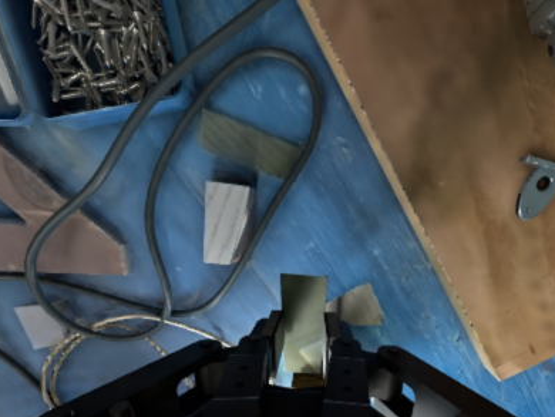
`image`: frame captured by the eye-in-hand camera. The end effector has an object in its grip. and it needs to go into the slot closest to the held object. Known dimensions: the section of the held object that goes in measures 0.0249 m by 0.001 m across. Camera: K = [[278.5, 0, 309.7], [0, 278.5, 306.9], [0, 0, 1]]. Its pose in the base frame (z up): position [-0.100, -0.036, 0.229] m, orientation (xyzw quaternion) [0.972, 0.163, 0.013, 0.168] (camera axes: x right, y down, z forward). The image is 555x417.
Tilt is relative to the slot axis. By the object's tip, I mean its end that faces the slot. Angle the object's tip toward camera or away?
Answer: toward
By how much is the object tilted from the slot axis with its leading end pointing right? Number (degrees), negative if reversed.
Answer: -1
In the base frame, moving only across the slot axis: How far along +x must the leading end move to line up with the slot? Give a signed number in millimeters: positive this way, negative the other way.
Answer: 11
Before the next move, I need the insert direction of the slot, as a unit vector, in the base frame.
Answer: [0.30, -0.95, 0.00]
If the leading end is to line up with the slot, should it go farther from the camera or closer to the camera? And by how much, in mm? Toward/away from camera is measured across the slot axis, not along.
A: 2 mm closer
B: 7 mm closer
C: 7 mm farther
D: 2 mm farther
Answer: A
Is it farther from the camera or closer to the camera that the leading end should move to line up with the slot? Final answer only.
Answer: Closer
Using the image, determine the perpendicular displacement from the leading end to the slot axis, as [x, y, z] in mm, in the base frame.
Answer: [10.9, 3.4, 2.3]
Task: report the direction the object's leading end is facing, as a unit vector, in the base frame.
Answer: [0.28, -0.94, -0.21]
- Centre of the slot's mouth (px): (319, 378)
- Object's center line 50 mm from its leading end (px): (303, 307)
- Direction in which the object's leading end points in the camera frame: [-0.03, 0.85, 0.52]
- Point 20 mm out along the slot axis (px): (320, 351)
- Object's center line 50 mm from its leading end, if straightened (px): (303, 300)
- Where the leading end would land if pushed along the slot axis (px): (302, 375)
